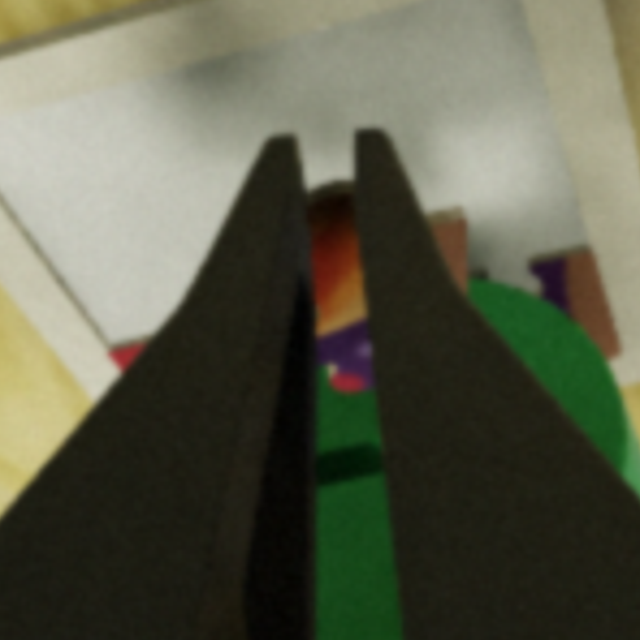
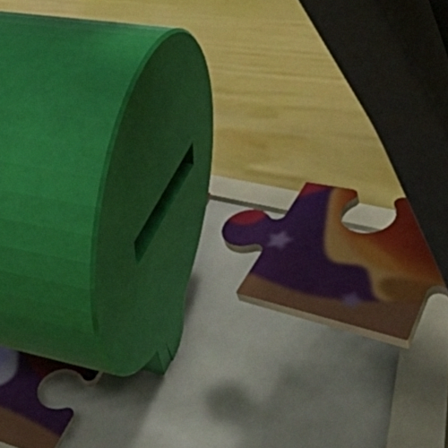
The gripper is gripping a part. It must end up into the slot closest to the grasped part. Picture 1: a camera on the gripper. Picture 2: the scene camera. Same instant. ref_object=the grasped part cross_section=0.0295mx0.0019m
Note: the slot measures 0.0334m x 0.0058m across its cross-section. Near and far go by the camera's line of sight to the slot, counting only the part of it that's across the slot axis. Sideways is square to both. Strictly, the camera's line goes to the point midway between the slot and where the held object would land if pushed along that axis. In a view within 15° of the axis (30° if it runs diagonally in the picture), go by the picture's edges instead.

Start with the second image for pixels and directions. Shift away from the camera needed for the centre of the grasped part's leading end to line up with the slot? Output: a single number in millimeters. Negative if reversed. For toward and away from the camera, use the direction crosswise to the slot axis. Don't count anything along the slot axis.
-3.2
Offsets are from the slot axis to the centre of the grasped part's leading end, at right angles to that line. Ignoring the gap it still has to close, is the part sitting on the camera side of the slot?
No
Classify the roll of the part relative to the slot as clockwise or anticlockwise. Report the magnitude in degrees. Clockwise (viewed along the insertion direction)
8° anticlockwise
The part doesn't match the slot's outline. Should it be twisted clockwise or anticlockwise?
clockwise
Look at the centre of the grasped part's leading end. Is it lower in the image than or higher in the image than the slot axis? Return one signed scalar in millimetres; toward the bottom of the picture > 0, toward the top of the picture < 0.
3.2
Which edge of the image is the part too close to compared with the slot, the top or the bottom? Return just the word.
bottom
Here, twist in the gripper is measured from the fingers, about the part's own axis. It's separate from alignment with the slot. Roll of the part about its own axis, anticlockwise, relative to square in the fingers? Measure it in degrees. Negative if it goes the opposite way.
9
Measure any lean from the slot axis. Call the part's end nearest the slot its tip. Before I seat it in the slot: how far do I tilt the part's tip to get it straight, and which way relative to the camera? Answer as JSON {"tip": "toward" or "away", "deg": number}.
{"tip": "toward", "deg": 19}
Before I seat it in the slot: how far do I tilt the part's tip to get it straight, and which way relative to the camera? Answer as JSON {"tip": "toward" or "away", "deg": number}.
{"tip": "toward", "deg": 19}
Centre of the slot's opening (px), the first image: [397, 452]
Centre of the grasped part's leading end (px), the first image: [365, 384]
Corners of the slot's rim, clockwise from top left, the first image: [291, 459], [506, 411], [510, 445], [291, 492]
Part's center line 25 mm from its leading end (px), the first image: [351, 299]
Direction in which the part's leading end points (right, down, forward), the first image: [0.13, 0.54, 0.83]
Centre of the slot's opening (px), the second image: [167, 198]
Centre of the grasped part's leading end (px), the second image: [226, 226]
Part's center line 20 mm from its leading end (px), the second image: [322, 246]
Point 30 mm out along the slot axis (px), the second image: [323, 225]
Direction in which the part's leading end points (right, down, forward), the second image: [-0.81, -0.08, 0.58]
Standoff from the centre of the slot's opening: 11.6 mm
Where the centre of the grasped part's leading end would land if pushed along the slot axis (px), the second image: [169, 216]
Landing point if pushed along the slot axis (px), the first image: [392, 427]
